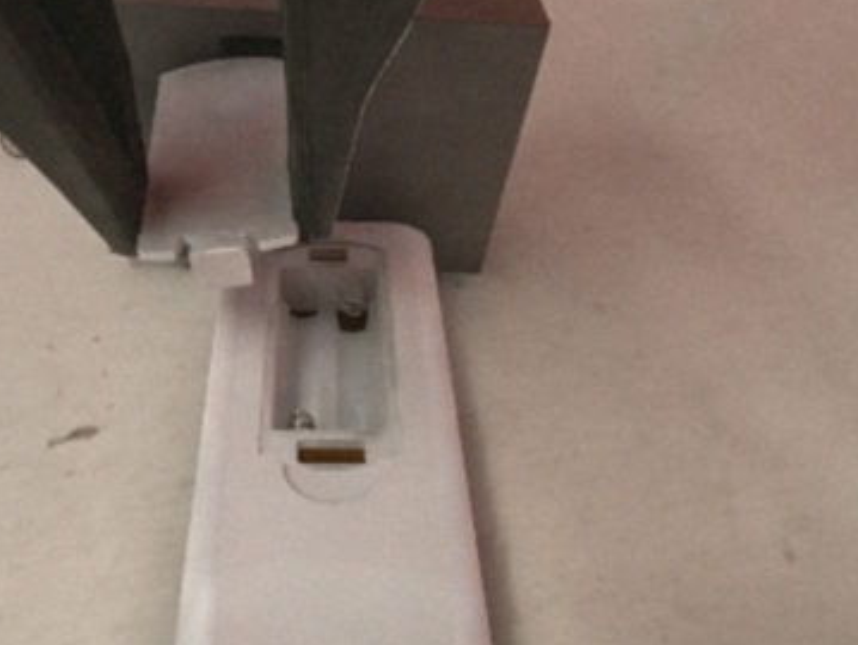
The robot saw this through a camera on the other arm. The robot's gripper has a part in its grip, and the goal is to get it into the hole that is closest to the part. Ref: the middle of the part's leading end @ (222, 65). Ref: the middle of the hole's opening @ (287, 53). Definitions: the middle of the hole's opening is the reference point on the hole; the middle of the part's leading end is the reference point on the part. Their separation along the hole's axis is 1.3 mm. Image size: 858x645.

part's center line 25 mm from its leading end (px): (220, 129)
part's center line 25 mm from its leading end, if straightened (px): (208, 125)
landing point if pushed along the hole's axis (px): (223, 63)

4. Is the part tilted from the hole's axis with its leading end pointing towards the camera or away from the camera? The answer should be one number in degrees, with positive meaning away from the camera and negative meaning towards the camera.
-1

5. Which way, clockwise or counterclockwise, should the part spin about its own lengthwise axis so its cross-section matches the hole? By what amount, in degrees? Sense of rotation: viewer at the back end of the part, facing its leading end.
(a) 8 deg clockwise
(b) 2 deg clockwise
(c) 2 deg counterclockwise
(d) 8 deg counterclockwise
a

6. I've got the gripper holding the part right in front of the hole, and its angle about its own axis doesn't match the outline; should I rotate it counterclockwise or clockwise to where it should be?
Rotate it 8° clockwise.

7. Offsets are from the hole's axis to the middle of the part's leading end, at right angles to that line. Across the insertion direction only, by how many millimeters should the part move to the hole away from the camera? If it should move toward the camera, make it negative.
-5 mm

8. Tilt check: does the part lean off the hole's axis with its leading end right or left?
left
